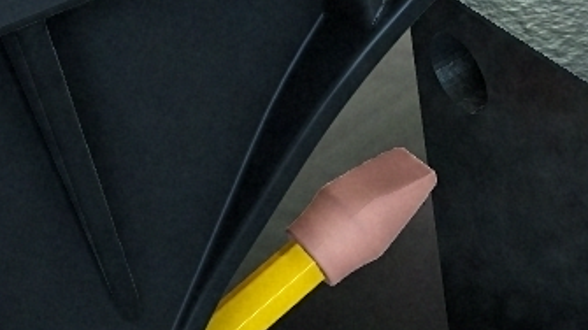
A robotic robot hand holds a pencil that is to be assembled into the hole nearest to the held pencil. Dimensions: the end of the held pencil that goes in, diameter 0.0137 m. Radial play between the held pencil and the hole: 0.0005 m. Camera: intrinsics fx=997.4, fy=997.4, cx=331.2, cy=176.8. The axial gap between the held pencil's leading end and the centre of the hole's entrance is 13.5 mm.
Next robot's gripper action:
Tilt the pencil's back end 10 degrees up in the image and 7 degrees towards the camera, pivoting on its leading end. Move the pencil 9.1 mm up in the image and 0.7 mm away from the camera. Then slide it straight in.
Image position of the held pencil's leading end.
[420, 161]
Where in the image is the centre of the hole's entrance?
[457, 73]
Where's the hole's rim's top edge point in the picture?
[435, 34]
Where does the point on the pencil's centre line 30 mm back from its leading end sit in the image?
[273, 288]
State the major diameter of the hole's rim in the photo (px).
91 px
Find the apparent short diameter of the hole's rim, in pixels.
42 px
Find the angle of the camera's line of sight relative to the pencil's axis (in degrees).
75 degrees
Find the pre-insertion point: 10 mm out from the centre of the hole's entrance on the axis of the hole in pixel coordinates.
[407, 101]
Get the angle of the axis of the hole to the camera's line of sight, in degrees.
63 degrees
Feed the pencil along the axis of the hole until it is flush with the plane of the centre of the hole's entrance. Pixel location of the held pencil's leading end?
[488, 121]
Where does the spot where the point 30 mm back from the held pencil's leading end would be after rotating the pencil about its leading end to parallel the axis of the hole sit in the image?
[256, 258]
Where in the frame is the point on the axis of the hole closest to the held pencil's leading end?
[389, 111]
